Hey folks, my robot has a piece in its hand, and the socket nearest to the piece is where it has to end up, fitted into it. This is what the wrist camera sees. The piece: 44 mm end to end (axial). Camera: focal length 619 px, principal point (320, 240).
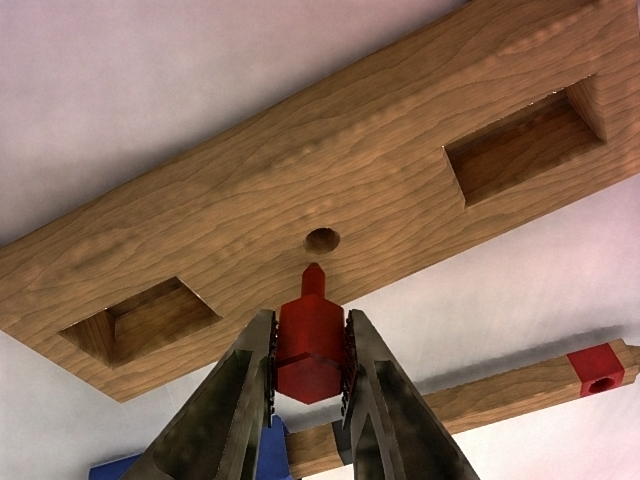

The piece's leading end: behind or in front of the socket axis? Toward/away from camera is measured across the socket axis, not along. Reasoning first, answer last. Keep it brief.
Leading end at (314, 266), socket at (321, 241)
Gap along the axis ≈ 1.4 mm
Pushed straight in, it lands at (313, 262)
Its miss has a component of 18.6 px away from the viewer
Scale that way ≈ 2.31 px/mm
Offset = 18.6 / 2.31 = 8.1 mm
=> Behind
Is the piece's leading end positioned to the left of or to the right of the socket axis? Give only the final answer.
Left
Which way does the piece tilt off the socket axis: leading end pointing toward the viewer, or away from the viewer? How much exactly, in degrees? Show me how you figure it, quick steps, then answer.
If it were straight, the piece would be seen about 49° from end-on
It's seen about 39° from end-on
Its rear end leans 49 - 39 = 10° toward the viewer, so its leading end points away from the viewer
=> 10 degrees away
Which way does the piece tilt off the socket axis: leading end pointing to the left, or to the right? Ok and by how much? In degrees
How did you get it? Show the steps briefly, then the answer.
Leading end at (314, 266)
30 mm back along its center line: (310, 339)
If it were straight, that would be at (334, 349)
The difference has a component of 20.3 px to the left
At about 3.84 px/mm, that's 20.3 / 3.84 = 5.3 mm
Its rear end leans asin(5.3 / 30) = 10° that way, so its leading end points to the right
=> 10 degrees right
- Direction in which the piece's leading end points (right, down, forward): [0.02, -0.60, 0.80]
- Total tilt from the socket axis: 15 degrees
